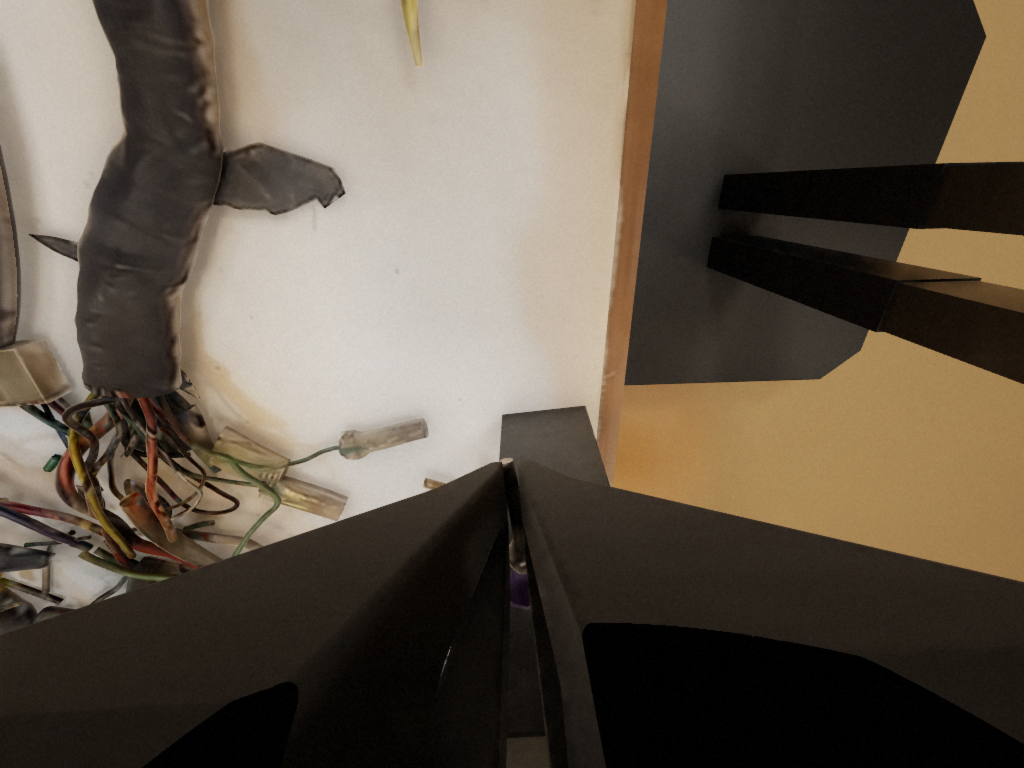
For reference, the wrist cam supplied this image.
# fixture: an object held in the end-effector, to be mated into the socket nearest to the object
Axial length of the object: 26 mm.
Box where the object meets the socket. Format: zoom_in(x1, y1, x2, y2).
zoom_in(390, 410, 660, 680)
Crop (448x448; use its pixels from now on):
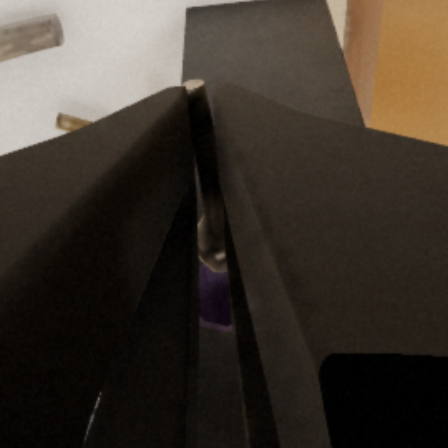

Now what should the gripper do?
Swing the object's rear end 15 deg to the near side, pivoting on its leading end. Shift the object 2.0 mm to the far side. Then guide it straight in.

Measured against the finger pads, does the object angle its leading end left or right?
Right

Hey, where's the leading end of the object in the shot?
(222, 263)

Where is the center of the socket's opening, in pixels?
(226, 291)

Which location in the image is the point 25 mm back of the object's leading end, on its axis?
(191, 95)

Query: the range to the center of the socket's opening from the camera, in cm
10.7 cm

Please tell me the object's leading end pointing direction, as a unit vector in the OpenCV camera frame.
[0.17, 0.96, 0.20]

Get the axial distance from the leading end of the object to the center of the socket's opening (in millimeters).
8.5 mm

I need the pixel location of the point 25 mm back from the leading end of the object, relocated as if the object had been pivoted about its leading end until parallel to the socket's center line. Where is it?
(197, 122)

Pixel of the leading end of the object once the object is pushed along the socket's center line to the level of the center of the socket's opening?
(229, 303)
